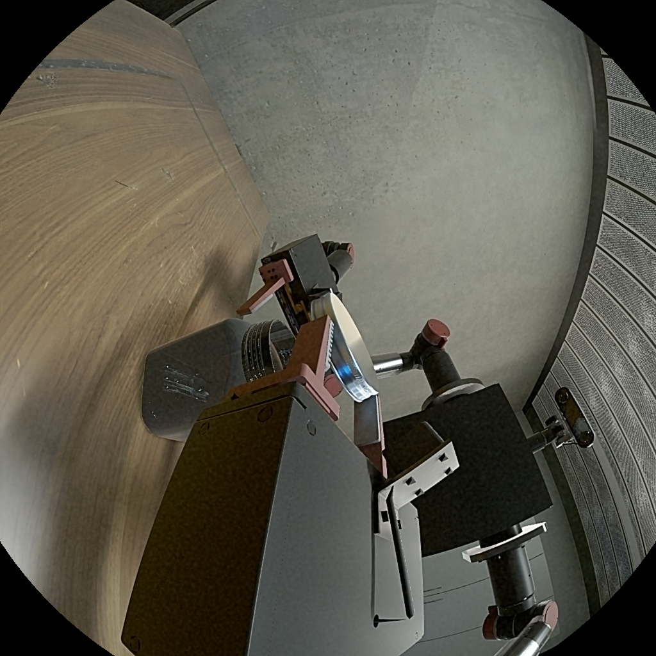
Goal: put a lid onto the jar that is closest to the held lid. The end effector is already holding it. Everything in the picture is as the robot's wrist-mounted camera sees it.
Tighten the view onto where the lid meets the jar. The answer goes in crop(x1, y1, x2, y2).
crop(230, 280, 420, 470)
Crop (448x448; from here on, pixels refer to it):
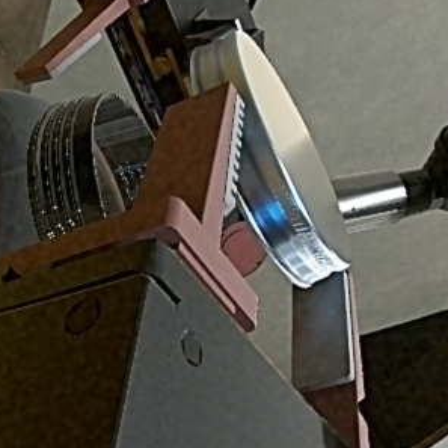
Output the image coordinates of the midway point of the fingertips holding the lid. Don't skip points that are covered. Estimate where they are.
[269, 204]
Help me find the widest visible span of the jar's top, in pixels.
231 px
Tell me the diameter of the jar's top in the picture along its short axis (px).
74 px
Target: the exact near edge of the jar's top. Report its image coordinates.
[103, 212]
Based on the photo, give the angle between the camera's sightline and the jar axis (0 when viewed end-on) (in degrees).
71°
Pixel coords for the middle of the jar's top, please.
[145, 200]
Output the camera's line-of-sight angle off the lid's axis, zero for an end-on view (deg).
78°
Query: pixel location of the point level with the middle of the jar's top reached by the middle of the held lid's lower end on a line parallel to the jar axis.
[145, 200]
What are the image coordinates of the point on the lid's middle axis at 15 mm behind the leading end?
[296, 148]
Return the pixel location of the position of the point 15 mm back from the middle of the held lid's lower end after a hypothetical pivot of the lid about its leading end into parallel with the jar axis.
[299, 154]
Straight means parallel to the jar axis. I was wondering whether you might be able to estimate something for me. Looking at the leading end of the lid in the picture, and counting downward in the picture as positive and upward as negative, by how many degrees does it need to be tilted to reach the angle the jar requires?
-8°
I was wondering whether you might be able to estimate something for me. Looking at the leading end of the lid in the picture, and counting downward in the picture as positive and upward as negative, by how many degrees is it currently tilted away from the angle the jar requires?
+8°
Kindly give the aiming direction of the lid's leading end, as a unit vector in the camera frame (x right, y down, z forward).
[-0.88, 0.43, 0.21]
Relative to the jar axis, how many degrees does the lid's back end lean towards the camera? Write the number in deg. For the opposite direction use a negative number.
+4
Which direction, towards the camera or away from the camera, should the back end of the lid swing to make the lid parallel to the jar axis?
Away
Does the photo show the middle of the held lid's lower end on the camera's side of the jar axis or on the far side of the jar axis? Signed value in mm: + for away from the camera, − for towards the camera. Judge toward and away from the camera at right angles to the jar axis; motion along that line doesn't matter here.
-0.2
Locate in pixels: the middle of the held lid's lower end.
[254, 168]
